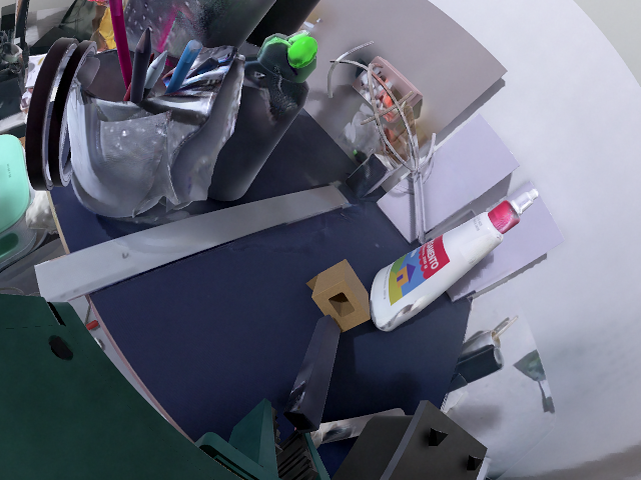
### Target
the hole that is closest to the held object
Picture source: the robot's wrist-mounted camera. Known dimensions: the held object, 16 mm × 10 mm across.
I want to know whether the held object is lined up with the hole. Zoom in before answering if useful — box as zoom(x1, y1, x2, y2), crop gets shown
zoom(270, 270, 390, 390)
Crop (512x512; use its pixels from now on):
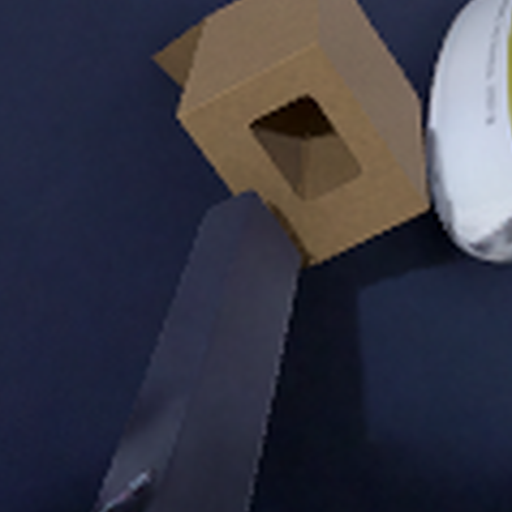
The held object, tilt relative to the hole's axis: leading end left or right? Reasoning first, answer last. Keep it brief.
Leading end at (254, 233)
50 mm back along its center line: (201, 418)
If it were straight, that would be at (222, 437)
The difference has a component of 23.1 px left
At about 7.72 px/mm, that's 23.1 / 7.72 = 3.0 mm
Its rear end leans asin(3.0 / 50) = 3° that way, so its leading end points right
So: Right
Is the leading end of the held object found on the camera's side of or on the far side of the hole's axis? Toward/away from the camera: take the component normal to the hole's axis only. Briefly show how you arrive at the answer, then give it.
Leading end at (254, 233), hole at (306, 149)
Gap along the axis ≈ 9.7 mm
Pushed straight in, it lands at (259, 202)
Its miss has a component of 58.2 px away from the camera
Scale that way ≈ 4.95 px/mm
Offset = 58.2 / 4.95 = 11.8 mm
So: Far side
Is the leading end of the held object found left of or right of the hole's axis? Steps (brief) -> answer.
Leading end at (254, 233), hole at (306, 149)
Gap along the axis ≈ 9.7 mm
Pushed straight in, it lands at (259, 202)
Its miss has a component of 40.7 px left
Scale that way ≈ 5.87 px/mm
Offset = 40.7 / 5.87 = 6.9 mm
So: Left
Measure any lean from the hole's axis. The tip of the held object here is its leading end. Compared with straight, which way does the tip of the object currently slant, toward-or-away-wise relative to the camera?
Away from the camera
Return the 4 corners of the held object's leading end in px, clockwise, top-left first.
(203, 208), (254, 184), (305, 257), (254, 280)
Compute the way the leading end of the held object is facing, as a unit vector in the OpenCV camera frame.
[0.17, -0.22, 0.96]
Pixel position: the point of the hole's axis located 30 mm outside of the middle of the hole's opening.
(297, 248)
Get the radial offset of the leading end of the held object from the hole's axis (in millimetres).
13.7
